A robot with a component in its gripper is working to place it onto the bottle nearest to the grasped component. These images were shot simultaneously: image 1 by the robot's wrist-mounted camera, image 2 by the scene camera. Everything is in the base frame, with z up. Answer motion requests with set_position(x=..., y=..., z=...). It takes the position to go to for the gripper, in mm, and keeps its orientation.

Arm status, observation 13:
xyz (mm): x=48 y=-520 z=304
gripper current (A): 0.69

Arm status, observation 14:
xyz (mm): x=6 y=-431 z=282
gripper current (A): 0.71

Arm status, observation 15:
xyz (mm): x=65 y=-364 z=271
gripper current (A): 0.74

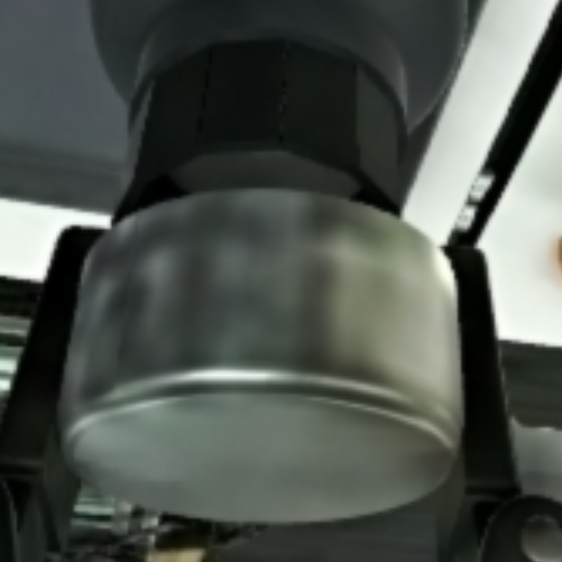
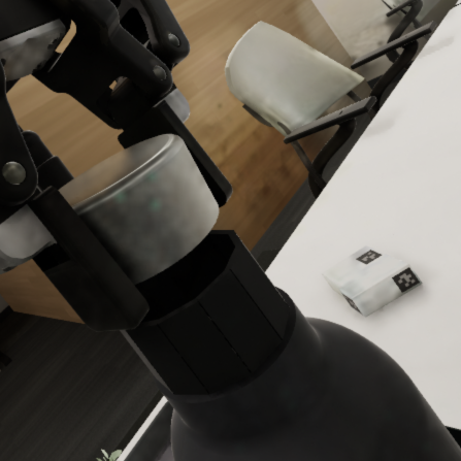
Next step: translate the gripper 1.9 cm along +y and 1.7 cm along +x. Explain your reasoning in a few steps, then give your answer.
Now at x=65 y=-364 z=271
Move by x=17 y=19 z=0
x: 65 + 17 = 82
y: -364 + 19 = -345
z: 271 + 0 = 271
Answer: set_position(x=82, y=-345, z=271)
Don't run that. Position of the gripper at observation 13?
x=48 y=-520 z=304
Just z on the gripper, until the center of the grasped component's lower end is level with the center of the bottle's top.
set_position(x=65, y=-364, z=259)
